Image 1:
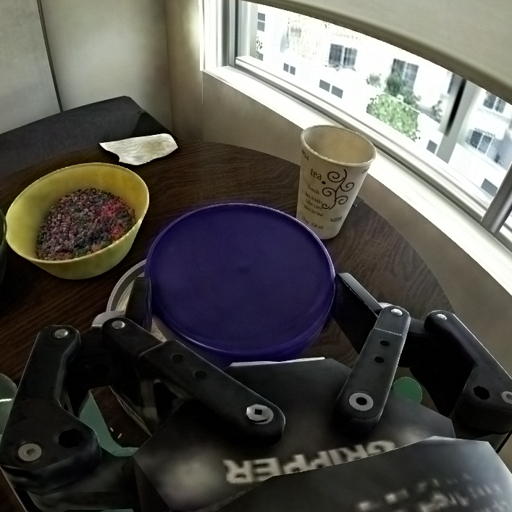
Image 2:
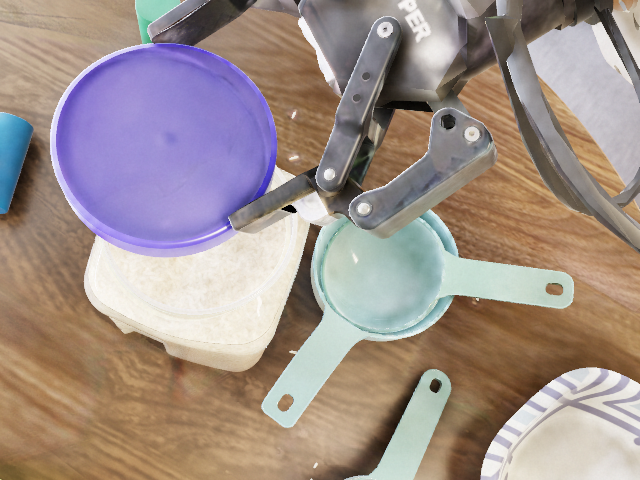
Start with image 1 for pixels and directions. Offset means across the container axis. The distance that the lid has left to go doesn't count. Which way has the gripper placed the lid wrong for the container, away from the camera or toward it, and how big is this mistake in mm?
Away from the camera, 6 mm.
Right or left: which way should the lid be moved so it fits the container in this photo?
left
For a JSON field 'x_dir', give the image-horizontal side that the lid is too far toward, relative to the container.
right
